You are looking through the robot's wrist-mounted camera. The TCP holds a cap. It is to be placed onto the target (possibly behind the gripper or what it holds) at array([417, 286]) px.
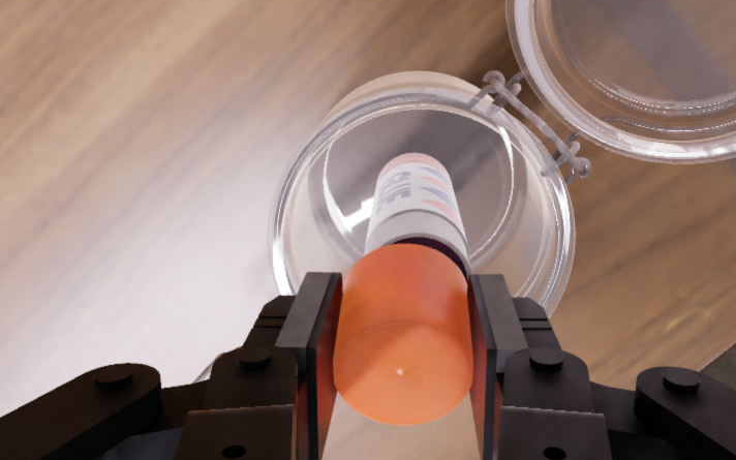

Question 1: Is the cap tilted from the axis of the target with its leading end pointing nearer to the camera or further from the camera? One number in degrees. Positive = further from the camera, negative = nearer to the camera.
-15

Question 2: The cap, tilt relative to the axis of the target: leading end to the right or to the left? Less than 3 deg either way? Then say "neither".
neither
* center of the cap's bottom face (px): (405, 296)
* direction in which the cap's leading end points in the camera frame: [-0.01, -0.46, 0.89]
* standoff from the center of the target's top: 7.7 mm
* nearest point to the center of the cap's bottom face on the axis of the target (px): (418, 298)
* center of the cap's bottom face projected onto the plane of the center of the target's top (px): (405, 284)
